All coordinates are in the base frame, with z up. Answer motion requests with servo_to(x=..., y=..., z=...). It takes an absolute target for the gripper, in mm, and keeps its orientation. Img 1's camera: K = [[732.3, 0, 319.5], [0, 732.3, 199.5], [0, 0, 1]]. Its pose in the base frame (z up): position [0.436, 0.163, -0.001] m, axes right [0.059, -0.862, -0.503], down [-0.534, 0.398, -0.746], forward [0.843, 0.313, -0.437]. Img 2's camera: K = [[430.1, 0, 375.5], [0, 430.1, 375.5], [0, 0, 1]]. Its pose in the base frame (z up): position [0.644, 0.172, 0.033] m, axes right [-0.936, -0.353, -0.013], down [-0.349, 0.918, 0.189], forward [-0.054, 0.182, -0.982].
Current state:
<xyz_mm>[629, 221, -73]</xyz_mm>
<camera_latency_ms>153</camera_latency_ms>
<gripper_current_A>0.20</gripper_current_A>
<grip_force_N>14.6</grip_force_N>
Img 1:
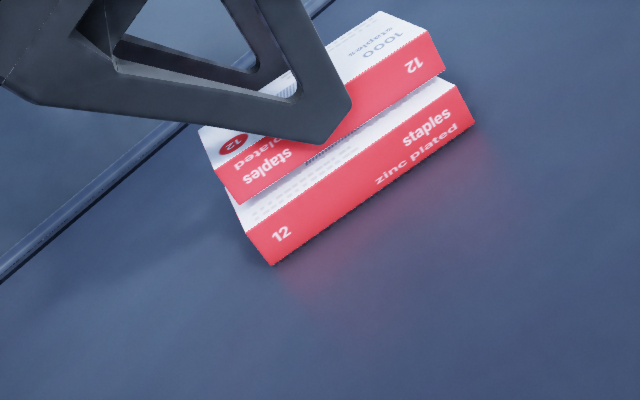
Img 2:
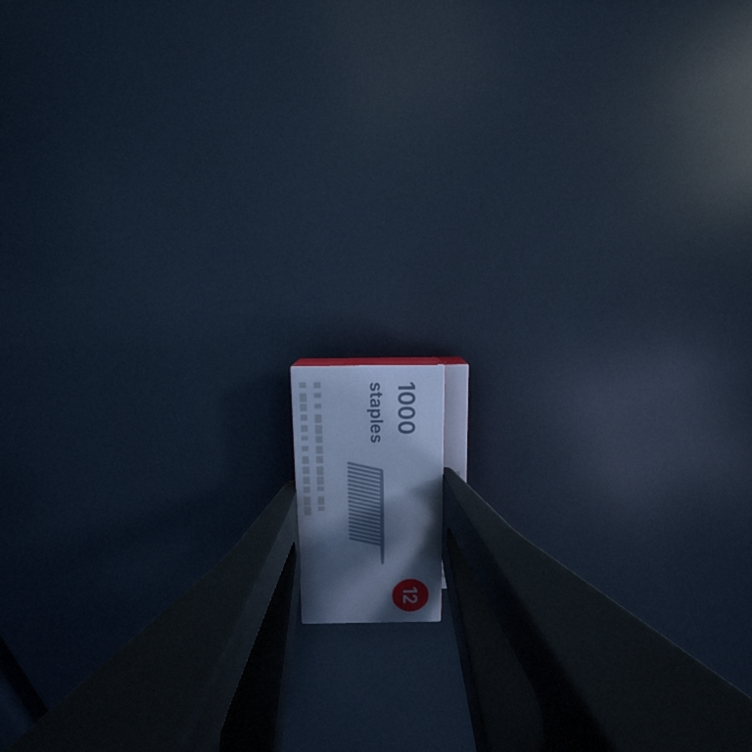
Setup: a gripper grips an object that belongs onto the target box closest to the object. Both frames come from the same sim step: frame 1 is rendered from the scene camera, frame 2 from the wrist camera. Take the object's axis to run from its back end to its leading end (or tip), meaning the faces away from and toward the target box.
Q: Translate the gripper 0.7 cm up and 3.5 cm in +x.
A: servo_to(x=664, y=221, z=-66)
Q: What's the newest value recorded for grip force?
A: 14.6 N
